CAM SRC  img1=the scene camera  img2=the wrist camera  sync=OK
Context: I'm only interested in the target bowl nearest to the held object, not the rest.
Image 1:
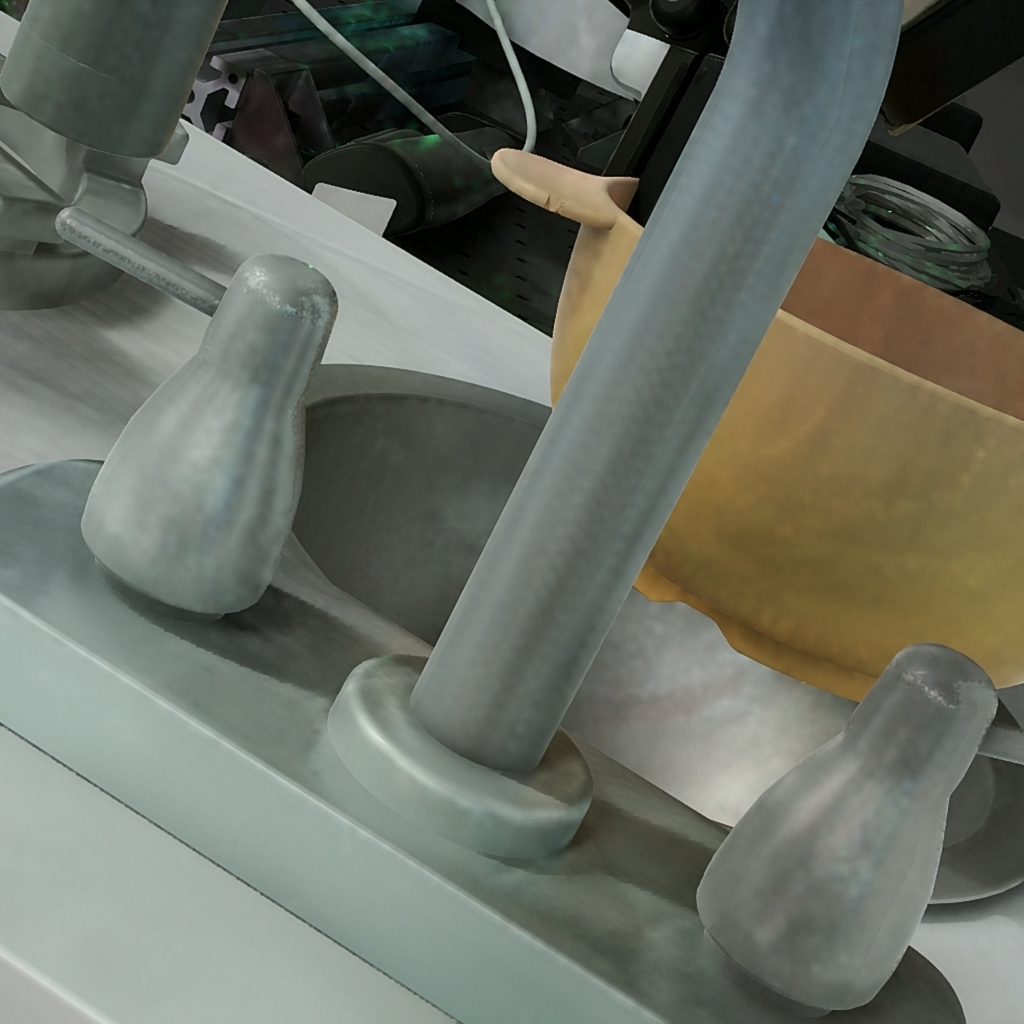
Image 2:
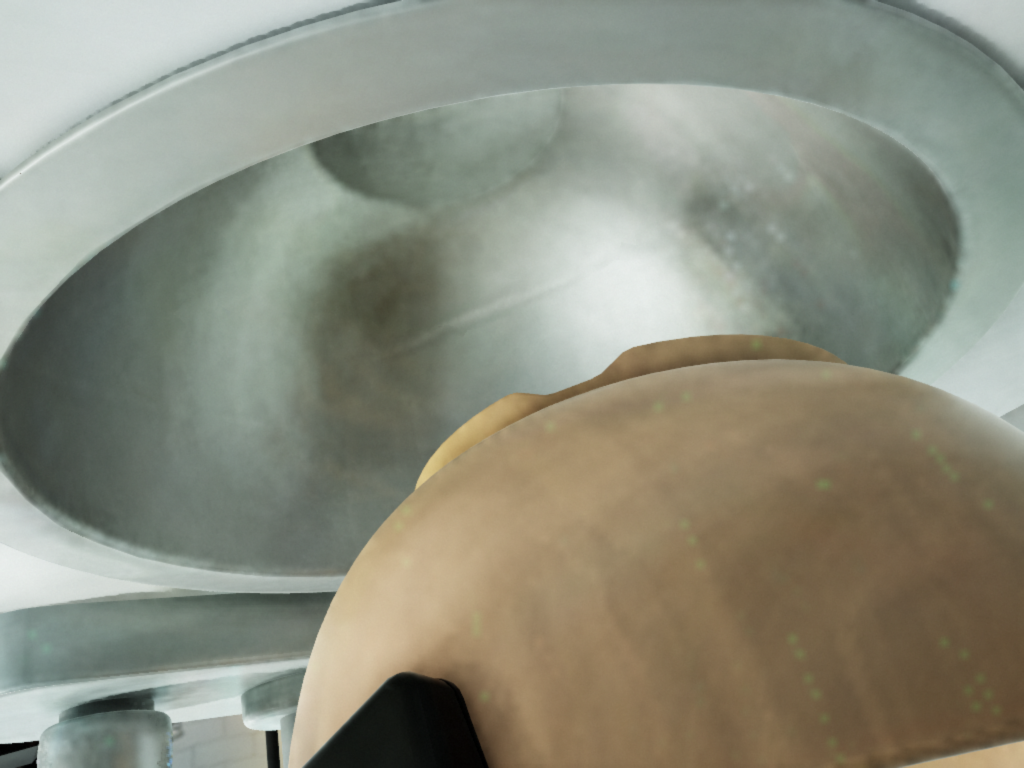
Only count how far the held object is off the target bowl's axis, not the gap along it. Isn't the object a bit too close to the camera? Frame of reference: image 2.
No
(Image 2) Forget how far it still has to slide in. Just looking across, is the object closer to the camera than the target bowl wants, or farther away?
farther away
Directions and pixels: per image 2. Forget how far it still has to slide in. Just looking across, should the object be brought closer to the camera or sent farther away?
closer
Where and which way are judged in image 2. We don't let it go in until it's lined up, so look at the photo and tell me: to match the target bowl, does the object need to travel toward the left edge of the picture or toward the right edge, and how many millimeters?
Toward the left edge, 19.4 mm
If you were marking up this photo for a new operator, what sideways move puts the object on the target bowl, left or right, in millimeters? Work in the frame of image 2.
Left, 19.4 mm
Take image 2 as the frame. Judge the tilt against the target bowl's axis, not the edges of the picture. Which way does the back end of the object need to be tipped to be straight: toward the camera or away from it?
The back end needs to be tipped away from the camera.
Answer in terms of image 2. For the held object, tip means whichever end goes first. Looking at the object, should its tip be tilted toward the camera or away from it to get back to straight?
toward
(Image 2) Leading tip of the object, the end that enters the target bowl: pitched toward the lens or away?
Away
